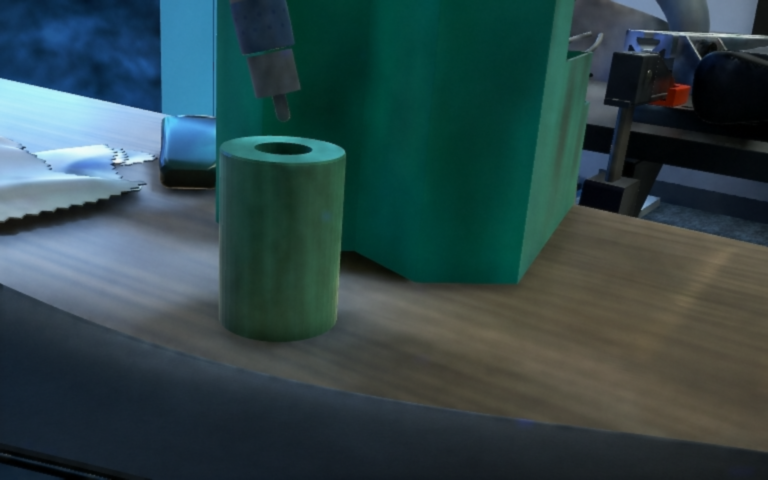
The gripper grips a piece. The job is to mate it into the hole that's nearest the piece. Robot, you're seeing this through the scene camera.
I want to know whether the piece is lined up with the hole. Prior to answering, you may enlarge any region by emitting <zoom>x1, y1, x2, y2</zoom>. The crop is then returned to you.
<zoom>150, 0, 410, 260</zoom>
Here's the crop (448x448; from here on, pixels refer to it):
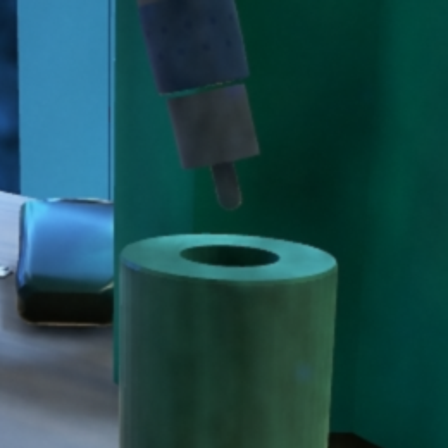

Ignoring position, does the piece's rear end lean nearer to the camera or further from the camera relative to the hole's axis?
Further

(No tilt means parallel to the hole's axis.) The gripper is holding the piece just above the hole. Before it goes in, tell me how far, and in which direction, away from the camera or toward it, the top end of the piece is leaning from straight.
5 degrees, away from the camera

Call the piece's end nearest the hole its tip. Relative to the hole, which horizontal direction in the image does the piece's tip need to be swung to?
Left

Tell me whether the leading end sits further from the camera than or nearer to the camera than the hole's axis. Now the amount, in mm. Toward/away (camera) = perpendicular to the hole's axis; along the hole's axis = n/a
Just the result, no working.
Nearer, 2 mm

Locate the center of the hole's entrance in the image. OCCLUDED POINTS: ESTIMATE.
(230, 255)

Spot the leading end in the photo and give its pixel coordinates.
(232, 209)

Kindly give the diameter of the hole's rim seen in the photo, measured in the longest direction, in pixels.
100 px

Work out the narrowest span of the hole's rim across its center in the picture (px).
21 px

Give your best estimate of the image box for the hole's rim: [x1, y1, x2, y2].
[179, 245, 279, 266]

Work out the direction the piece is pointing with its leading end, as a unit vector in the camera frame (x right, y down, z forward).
[0.19, 0.95, 0.25]

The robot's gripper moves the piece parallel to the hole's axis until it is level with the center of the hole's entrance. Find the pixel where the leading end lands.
(230, 258)

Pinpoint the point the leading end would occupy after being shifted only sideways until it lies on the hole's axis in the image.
(231, 207)
